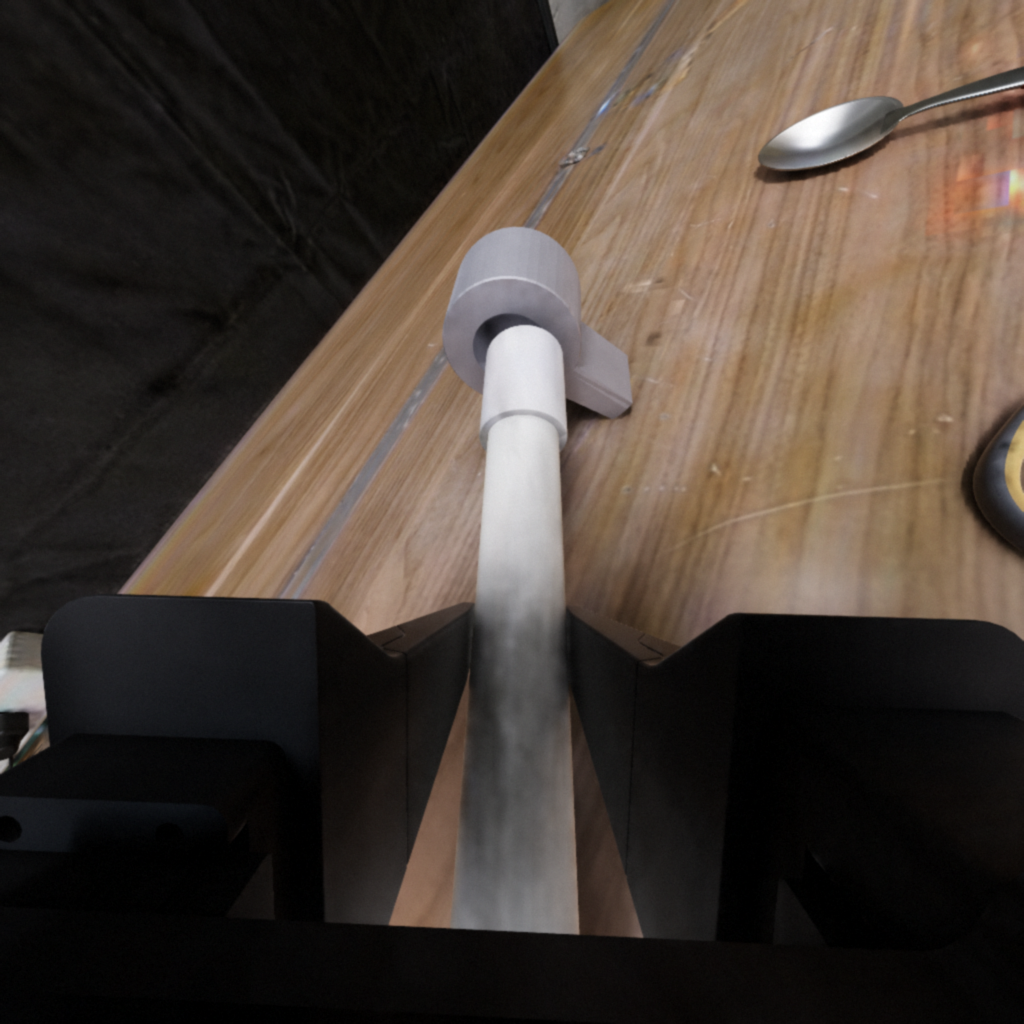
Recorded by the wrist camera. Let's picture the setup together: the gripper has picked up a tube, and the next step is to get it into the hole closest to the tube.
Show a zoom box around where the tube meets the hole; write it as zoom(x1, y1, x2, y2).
zoom(350, 230, 710, 590)
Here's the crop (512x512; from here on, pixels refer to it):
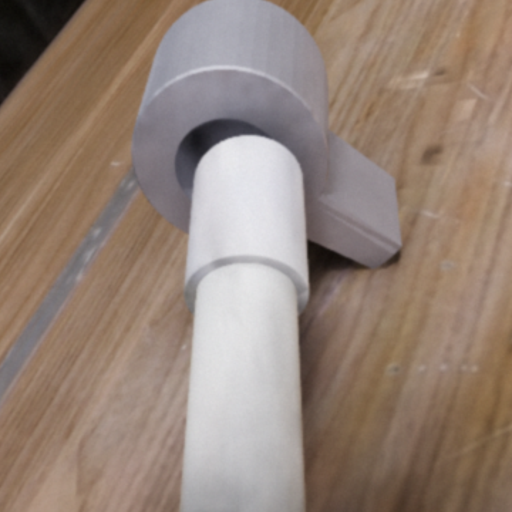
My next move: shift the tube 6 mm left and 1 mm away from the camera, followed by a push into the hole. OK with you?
Not yet. Tilt the tube's tail end 3 degrees left, pivoting on its leading end. Then make that move, and push it straight in.
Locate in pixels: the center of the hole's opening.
(229, 172)
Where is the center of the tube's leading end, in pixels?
(248, 185)
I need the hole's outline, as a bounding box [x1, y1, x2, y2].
[174, 118, 284, 216]
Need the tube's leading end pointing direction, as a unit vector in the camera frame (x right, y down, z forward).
[0.03, -0.89, 0.45]
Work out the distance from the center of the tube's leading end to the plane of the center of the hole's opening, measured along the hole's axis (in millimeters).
6
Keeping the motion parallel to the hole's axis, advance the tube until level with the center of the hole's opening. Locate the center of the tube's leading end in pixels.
(249, 172)
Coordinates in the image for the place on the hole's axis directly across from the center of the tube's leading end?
(227, 185)
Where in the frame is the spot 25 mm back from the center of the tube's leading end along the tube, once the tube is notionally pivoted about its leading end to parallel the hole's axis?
(242, 245)
